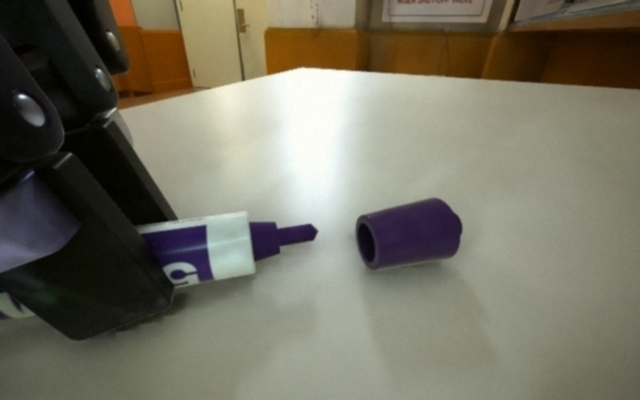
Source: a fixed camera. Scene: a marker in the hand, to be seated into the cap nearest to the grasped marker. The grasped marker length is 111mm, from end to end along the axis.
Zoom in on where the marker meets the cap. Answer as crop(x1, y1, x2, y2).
crop(200, 120, 390, 310)
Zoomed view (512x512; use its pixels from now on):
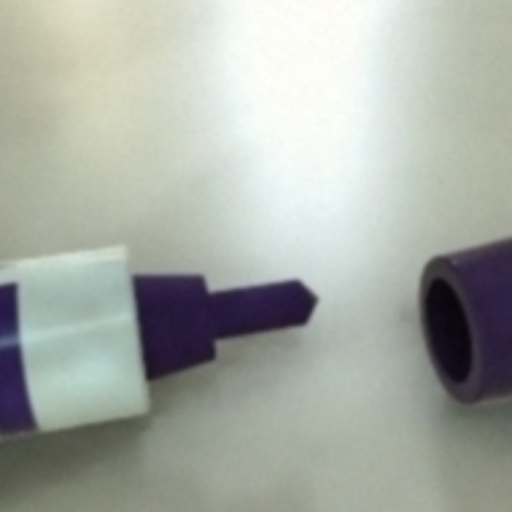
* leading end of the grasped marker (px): [319, 299]
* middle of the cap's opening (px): [447, 330]
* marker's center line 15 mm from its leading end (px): [178, 321]
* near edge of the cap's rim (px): [469, 328]
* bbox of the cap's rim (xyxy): [425, 278, 472, 383]
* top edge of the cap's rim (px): [436, 277]
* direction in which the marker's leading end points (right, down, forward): [0.96, -0.13, 0.25]
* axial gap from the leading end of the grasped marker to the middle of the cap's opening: 0.0120 m
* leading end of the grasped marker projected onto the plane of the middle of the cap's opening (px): [422, 280]
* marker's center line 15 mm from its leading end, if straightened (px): [179, 324]
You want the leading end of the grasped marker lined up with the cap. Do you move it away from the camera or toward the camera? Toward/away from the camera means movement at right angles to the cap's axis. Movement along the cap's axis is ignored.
toward
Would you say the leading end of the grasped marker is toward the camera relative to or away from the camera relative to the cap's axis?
away
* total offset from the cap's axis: 0.0071 m
